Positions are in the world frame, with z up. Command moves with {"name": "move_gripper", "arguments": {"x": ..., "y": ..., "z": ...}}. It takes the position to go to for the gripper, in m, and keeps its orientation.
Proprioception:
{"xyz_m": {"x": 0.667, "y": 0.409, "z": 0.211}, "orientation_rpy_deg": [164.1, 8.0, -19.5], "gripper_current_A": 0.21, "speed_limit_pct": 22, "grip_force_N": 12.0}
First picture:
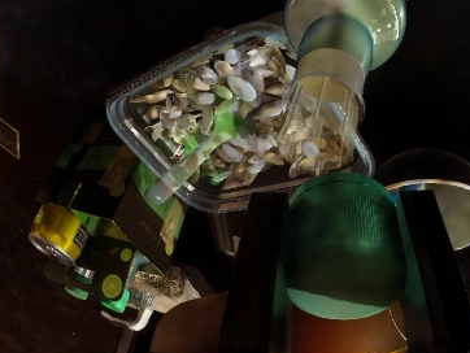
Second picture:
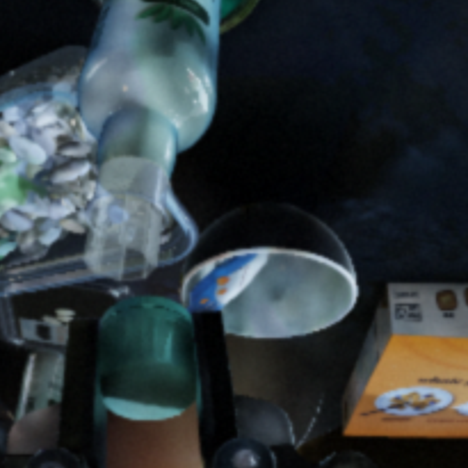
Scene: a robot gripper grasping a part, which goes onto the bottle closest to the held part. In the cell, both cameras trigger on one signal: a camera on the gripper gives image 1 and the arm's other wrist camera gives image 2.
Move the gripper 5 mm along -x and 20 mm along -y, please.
{"name": "move_gripper", "arguments": {"x": 0.662, "y": 0.389, "z": 0.211}}
